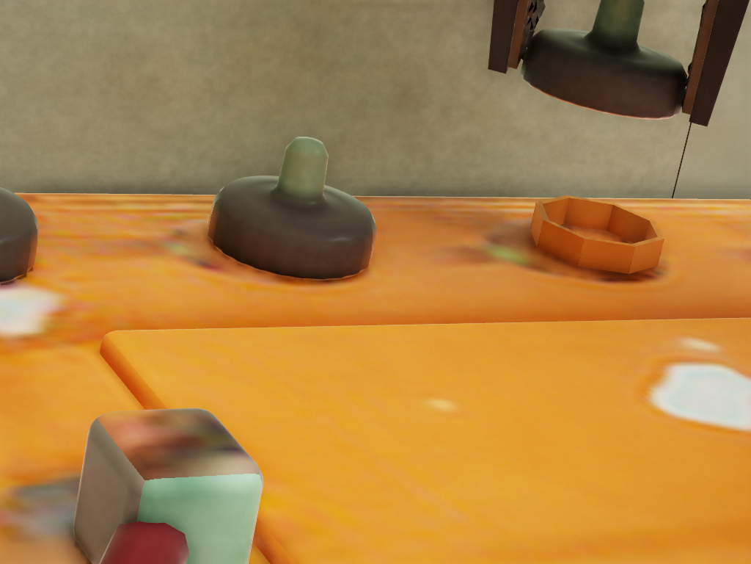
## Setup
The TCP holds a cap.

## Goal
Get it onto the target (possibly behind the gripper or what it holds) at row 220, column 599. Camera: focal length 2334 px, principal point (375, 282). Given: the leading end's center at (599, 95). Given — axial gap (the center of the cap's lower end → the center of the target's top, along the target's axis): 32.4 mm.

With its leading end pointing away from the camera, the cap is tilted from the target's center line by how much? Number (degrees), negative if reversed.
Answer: -3.7
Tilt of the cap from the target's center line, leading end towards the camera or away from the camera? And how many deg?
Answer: Towards, 3.7°
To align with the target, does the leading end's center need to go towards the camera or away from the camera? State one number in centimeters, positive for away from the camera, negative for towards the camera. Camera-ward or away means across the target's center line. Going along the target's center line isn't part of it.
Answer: 1.4
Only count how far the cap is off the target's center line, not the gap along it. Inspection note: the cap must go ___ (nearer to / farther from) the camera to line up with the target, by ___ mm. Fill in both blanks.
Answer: Farther from, 14 mm
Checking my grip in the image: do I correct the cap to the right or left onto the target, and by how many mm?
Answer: Right, 7 mm
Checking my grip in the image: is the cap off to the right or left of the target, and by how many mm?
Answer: Left, 7 mm
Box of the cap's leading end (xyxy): [519, 70, 679, 121]
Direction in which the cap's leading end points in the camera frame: [-0.21, 0.93, 0.30]
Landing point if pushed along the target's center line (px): (567, 232)
